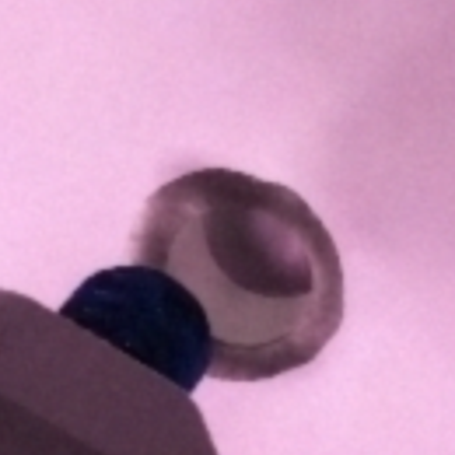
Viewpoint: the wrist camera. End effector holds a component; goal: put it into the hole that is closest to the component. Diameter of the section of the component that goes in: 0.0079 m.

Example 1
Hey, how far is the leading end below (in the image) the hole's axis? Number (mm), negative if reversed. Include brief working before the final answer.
Leading end at (138,334), hole at (238,278)
Gap along the axis ≈ 18.9 mm
Pushed straight in, it lands at (228,221)
Its miss has a component of 55.8 px toward the top of the picture
Scale that way ≈ 16.6 px/mm
Offset = 55.8 / 16.6 = 3.4 mm
Answer: -3.4

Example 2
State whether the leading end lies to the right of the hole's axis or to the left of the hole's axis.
left

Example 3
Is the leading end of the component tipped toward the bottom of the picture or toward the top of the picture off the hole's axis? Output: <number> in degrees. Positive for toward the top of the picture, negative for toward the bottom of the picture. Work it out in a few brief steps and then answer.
Leading end at (138,334)
10 mm back along its center line: (80,408)
If it were straight, that would be at (82,405)
The difference has a component of 3.6 px toward the bottom of the picture
At about 19.18 px/mm, that's 3.6 / 19.18 = 0.2 mm
Its rear end leans asin(0.2 / 10) = 1° that way, so its leading end points toward the top of the picture
Answer: 1
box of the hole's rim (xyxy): [166, 207, 312, 349]
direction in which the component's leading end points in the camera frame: [0.35, -0.35, 0.87]
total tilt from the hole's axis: 1°
